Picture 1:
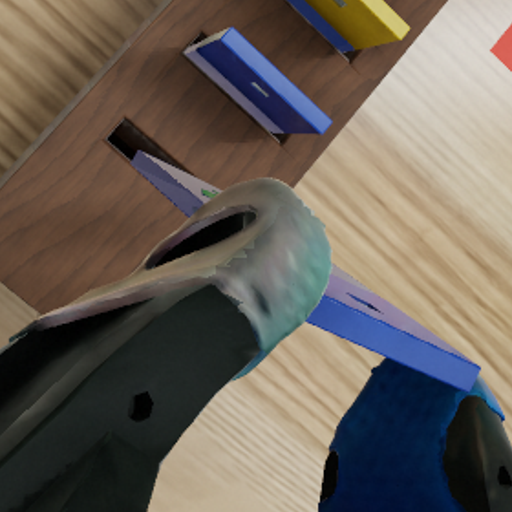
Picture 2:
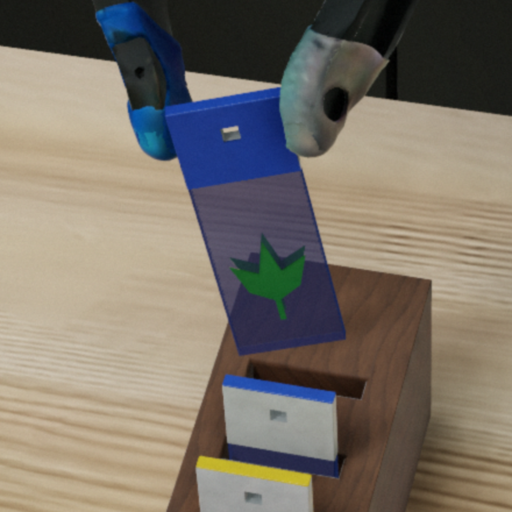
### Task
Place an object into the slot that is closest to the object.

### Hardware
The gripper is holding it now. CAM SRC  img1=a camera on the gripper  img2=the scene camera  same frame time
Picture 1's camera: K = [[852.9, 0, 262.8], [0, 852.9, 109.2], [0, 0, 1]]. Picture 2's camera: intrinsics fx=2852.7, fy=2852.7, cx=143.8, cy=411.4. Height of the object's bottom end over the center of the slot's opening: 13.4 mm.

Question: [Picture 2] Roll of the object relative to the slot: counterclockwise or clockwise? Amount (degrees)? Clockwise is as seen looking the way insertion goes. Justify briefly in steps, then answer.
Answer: Across its leading end, its midline runs from (239, 352) to (345, 335)
Matched to the slot, that would run from (240, 342) to (344, 345)
So it's rolled about 15° counterclockwise
=> 15° counterclockwise
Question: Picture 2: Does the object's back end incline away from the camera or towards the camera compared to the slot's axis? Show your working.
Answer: Leading end at (292, 343)
50 mm back along its center line: (247, 188)
If it were straight, that would be at (284, 201)
The difference has a component of 18.2 px away from the camera
At about 3.3 px/mm, that's 18.2 / 3.3 = 5.5 mm
Its back end leans asin(5.5 / 50) = 6° that way, so its leading end points towards the camera
=> away
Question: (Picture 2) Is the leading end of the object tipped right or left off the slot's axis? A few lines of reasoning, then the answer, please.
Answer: Leading end at (292, 343)
50 mm back along its center line: (247, 188)
If it were straight, that would be at (284, 201)
The difference has a component of 36.1 px left
At about 4.47 px/mm, that's 36.1 / 4.47 = 8.1 mm
Its back end leans asin(8.1 / 50) = 9° that way, so its leading end points right
=> right
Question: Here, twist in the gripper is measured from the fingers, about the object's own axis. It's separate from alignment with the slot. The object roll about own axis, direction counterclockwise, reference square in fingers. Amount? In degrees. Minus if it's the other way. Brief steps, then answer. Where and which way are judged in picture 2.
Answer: Across its leading end, its midline runs from (239, 352) to (345, 335)
Square in the fingers, that would run from (240, 342) to (344, 345)
So it's rolled about 15° counterclockwise
=> 15
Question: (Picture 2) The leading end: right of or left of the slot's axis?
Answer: left
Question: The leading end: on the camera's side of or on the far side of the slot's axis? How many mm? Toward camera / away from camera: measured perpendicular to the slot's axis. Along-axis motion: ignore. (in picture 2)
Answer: 0.1 mm to the far side
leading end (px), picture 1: (192, 184)
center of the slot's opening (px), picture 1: (166, 174)
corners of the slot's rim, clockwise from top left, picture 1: (124, 115), (227, 207), (207, 231), (103, 139)
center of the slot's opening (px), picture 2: (306, 378)
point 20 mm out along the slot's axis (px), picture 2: (303, 325)
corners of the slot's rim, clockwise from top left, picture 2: (251, 359), (368, 378), (362, 398), (244, 379)
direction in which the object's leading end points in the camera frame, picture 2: [0.24, 0.68, 0.69]
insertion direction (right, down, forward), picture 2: [0.08, 0.62, 0.78]
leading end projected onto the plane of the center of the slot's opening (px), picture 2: (294, 379)
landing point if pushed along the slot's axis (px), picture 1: (179, 180)
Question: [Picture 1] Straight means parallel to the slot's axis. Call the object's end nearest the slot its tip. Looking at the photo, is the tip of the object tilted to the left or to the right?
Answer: To the left.
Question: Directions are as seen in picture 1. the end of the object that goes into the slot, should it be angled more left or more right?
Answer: right
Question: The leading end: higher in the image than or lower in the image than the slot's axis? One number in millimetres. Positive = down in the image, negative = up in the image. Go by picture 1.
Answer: 1.4
